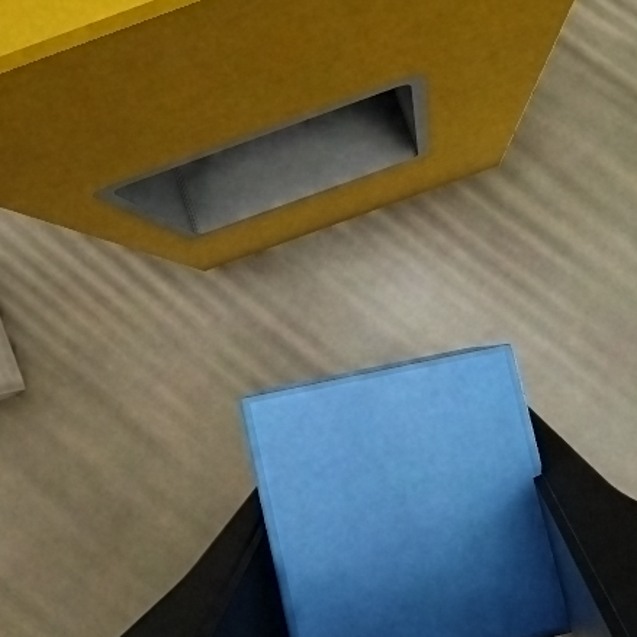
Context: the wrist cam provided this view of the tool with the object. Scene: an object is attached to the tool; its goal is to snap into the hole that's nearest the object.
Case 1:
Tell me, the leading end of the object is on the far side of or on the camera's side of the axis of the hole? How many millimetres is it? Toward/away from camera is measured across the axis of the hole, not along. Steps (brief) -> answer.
Leading end at [374, 368], hole at [289, 170]
Gap along the axis ≈ 27.9 mm
Pushed straight in, it lands at [300, 158]
Its miss has a component of 8.4 px towards the camera
Scale that way ≈ 2.17 px/mm
Offset = 8.4 / 2.17 = 3.9 mm
Answer: camera's side, 3.9 mm
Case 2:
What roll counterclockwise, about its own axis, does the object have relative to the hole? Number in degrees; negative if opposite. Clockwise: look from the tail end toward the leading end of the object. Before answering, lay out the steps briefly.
Across its leading end, its midline runs from [252, 392] to [492, 344]
Matched to the hole, that would run from [255, 392] to [494, 344]
So it's rolled about 6° clockwise
Answer: -6
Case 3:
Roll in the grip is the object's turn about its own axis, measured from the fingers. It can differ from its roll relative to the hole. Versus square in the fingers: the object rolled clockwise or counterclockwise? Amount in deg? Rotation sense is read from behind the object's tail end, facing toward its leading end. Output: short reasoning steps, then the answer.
Across its leading end, its midline runs from [252, 392] to [492, 344]
Square in the fingers, that would run from [256, 391] to [494, 344]
So it's rolled about 9° clockwise
Answer: clockwise, 9°
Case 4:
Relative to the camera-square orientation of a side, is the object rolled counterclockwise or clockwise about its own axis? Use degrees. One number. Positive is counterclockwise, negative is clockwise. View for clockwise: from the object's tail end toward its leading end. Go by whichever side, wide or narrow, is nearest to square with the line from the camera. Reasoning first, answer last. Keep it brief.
Across its leading end, its midline runs from [252, 392] to [492, 344]
Square to the camera, that would run from [253, 392] to [493, 344]
So it's rolled about 2° clockwise
Answer: -2
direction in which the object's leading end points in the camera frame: [-0.20, -0.98, 0.10]
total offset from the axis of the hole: 4.3 mm
